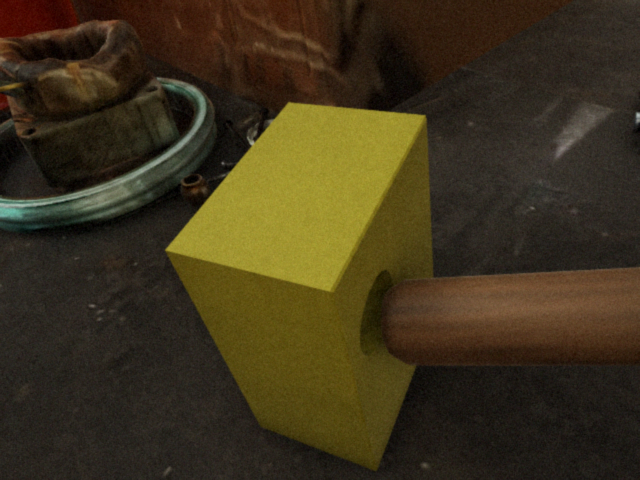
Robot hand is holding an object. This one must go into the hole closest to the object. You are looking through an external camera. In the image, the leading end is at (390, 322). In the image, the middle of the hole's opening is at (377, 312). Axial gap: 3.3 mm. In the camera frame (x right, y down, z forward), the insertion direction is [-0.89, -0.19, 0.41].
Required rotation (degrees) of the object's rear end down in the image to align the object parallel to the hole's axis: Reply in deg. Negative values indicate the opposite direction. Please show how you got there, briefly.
Leading end at (390, 322)
30 mm back along its center line: (510, 319)
If it were straight, that would be at (508, 353)
The difference has a component of 33.0 px up in the image
At about 4.19 px/mm, that's 33.0 / 4.19 = 7.9 mm
Its rear end leans asin(7.9 / 30) = 15° that way, so its leading end points down in the image
Final answer: 15
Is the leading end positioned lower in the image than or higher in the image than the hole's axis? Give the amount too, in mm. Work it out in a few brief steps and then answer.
Leading end at (390, 322), hole at (377, 312)
Gap along the axis ≈ 3.3 mm
Pushed straight in, it lands at (378, 319)
Its miss has a component of 5.8 px down in the image
Scale that way ≈ 3.82 px/mm
Offset = 5.8 / 3.82 = 1.5 mm
Final answer: lower, 1.5 mm
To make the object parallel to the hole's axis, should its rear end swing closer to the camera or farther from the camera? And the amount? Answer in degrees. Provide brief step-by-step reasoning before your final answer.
If it were straight, the object would be seen about 75° from end-on
It's seen about 72° from end-on
Its rear end leans 75 - 72 = 3° closer to the camera, so its leading end points farther from the camera
Final answer: farther, 3 degrees
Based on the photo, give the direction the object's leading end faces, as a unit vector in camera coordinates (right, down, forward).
[-0.90, 0.09, 0.43]
